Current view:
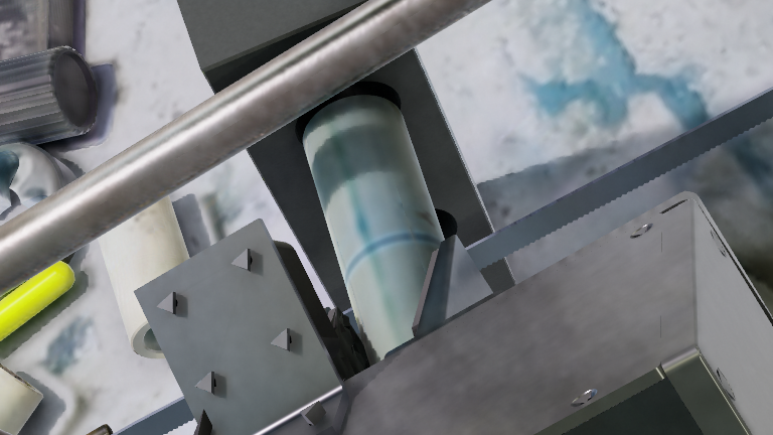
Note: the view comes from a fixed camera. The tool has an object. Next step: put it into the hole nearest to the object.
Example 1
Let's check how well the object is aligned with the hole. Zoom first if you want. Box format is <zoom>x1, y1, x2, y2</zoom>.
<zoom>180, 0, 530, 350</zoom>
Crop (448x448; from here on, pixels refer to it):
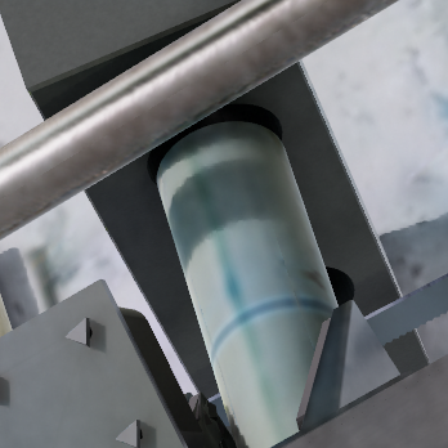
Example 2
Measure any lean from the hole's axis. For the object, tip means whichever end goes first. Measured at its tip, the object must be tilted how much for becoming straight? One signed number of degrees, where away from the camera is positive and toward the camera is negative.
-7°
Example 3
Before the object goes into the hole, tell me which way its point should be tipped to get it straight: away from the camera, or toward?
Toward
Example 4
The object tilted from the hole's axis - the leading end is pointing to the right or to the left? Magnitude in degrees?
2 degrees right
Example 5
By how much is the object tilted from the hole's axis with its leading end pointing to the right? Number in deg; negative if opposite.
2
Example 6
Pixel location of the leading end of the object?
(220, 167)
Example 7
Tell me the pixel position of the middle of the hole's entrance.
(215, 150)
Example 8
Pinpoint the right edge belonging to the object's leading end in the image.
(283, 145)
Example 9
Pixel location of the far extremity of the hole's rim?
(229, 187)
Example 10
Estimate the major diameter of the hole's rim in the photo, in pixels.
142
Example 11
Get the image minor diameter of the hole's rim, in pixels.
82
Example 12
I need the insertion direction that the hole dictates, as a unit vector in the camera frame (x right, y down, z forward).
[-0.30, -0.78, 0.54]
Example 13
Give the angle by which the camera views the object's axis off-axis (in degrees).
48
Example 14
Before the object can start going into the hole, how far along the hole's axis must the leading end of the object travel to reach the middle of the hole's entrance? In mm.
3.9 mm
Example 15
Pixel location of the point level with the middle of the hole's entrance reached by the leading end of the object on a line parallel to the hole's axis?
(214, 150)
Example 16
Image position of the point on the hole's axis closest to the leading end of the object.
(221, 166)
